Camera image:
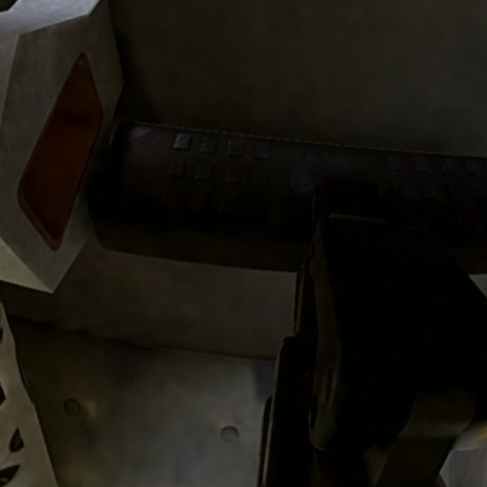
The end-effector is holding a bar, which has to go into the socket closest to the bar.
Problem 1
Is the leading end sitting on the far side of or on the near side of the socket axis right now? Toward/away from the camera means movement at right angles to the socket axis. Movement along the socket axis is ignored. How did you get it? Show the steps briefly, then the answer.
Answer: Leading end at (106, 181), socket at (67, 149)
Gap along the axis ≈ 2.1 mm
Pushed straight in, it lands at (101, 181)
Its miss has a component of 37.0 px to the far side
Scale that way ≈ 1.1 px/mm
Offset = 37.0 / 1.1 = 33.6 mm
=> Far side

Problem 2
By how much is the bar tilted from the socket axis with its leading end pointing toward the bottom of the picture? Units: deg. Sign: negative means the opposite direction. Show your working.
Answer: Leading end at (106, 181)
50 mm back along its center line: (239, 199)
If it were straight, that would be at (239, 197)
The difference has a component of 2.7 px toward the bottom of the picture
At about 2.76 px/mm, that's 2.7 / 2.76 = 1.0 mm
Its tail end leans asin(1.0 / 50) = 1° that way, so its leading end points toward the top of the picture
=> -1

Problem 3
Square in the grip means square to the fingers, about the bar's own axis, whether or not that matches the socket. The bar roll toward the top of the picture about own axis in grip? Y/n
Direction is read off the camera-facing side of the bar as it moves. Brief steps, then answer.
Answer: Across its leading end, its midline runs from (89, 229) to (121, 141)
Square in the fingers, that would run from (88, 223) to (121, 146)
So it's rolled about 8° toward the bottom of the picture
=> No

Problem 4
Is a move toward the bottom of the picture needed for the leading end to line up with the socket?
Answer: No

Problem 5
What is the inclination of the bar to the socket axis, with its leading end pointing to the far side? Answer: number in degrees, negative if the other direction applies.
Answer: -4

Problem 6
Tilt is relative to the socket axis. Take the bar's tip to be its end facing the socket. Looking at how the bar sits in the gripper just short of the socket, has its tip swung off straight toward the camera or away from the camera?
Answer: Its tip has swung 4° toward the camera.

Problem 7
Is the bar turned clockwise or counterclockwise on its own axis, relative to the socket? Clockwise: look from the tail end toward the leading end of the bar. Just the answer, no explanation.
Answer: Clockwise
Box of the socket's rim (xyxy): [19, 55, 101, 246]
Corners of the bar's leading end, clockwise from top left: (118, 118), (124, 161), (95, 248), (83, 208)
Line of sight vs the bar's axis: 74°
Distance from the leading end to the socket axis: 34.7 mm
